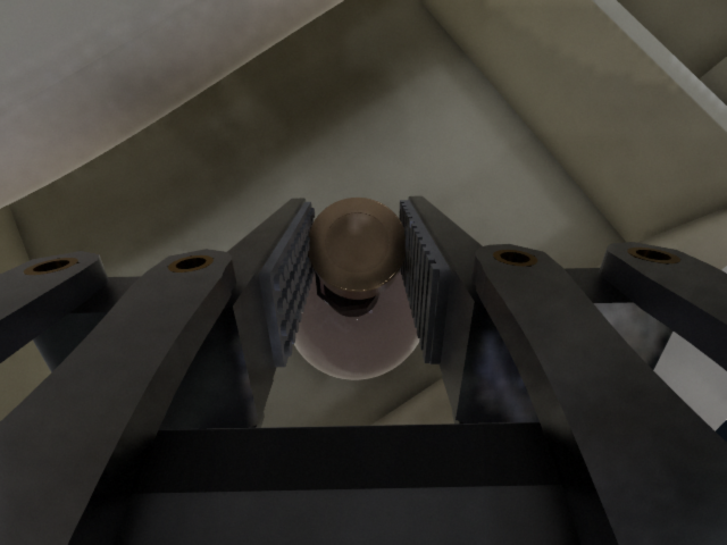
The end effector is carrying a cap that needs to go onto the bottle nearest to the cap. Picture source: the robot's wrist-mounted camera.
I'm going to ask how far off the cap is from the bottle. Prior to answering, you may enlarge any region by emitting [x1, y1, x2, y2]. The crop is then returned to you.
[230, 150, 420, 340]
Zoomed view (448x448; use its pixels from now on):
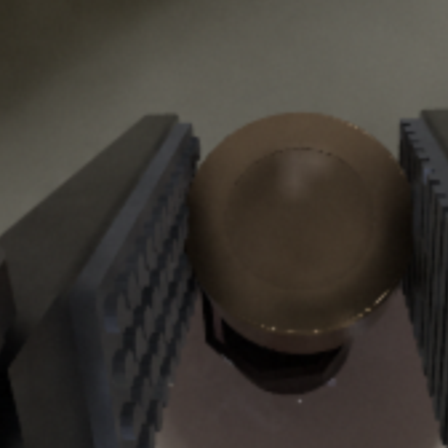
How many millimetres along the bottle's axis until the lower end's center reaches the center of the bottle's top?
Hard to tell when looking along the axis: about 0 to 9 mm. A side view would help.
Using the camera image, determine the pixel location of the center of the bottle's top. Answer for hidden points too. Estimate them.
x=279, y=300
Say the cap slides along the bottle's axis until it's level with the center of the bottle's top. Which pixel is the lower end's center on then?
x=302, y=255
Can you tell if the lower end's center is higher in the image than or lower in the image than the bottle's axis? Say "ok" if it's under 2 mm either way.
Higher
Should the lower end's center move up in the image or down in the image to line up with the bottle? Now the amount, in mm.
6.5 mm down
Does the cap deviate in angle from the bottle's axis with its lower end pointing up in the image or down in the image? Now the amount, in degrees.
1 degree down
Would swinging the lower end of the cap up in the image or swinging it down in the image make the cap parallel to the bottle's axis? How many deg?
1 degree up
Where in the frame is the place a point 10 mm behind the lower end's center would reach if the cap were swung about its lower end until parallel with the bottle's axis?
x=299, y=230
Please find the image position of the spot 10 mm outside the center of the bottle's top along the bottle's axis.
x=274, y=283
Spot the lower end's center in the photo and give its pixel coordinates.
x=302, y=252
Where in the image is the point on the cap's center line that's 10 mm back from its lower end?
x=300, y=229
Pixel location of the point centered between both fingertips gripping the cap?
x=301, y=199
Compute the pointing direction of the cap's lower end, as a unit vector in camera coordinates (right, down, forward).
[0.00, 0.24, 0.97]
